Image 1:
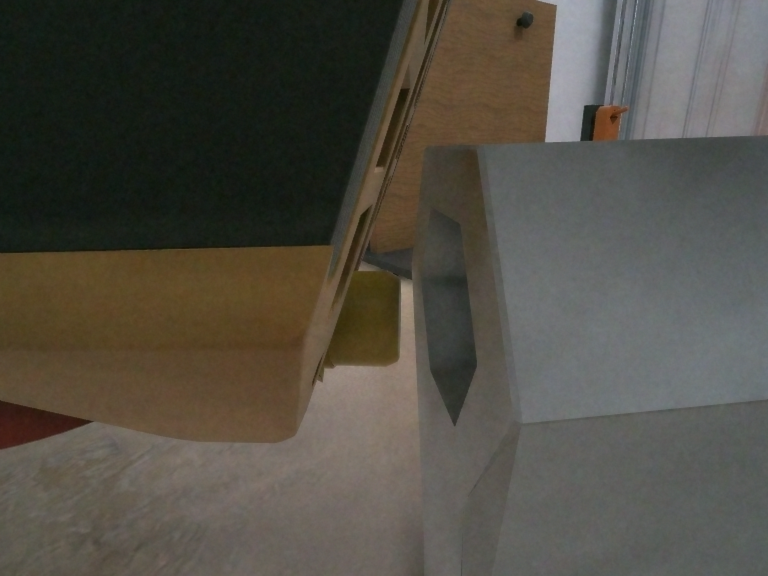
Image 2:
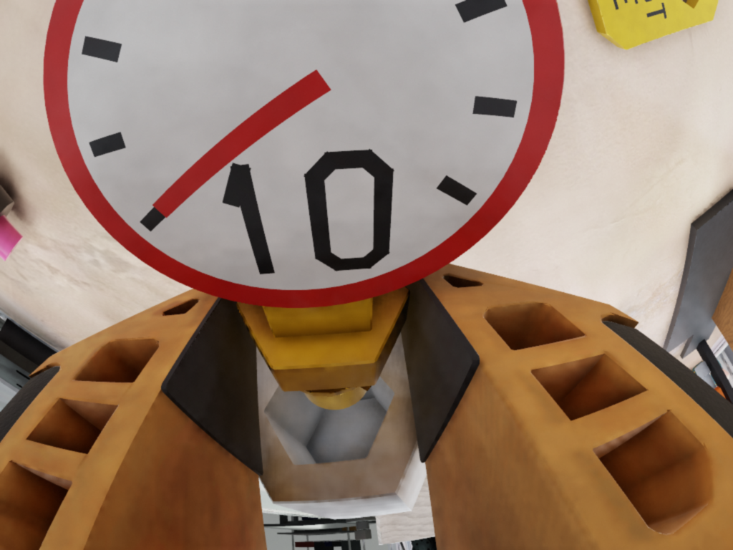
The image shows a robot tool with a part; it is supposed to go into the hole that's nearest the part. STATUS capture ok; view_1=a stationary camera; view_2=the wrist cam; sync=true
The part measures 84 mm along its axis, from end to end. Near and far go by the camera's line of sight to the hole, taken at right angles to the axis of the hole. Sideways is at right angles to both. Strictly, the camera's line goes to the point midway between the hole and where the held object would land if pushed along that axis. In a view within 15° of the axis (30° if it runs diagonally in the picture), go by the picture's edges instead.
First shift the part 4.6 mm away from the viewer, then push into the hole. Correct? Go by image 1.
No. That move goes the wrong way. Tilt the part's tail end 5° toward the bottom of the picture and 9° toward the viewer, pivoting on its leading end. Move the part 4.6 mm toward the viewer. Then guide it straight in.
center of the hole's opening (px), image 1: (442, 311)
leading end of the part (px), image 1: (400, 318)
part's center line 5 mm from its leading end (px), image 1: (368, 318)
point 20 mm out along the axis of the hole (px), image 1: (305, 321)
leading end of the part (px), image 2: (335, 382)
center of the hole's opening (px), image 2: (326, 404)
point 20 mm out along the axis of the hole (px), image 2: (296, 362)
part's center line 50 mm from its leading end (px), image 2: (304, 172)
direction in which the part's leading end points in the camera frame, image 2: [0.00, 0.70, 0.71]
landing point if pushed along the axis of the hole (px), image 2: (342, 392)
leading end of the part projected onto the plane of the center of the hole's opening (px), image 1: (435, 316)
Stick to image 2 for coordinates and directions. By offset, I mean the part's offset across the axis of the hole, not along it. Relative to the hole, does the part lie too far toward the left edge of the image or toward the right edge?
It lies too far toward the right edge.
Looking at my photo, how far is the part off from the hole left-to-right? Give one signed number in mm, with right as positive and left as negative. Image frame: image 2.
+4.6 mm
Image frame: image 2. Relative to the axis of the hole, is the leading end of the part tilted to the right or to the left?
left
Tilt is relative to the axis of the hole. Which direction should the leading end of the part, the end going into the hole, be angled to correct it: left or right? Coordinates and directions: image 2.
right
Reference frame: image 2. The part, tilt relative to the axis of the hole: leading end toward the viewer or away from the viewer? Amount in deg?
away, 6°
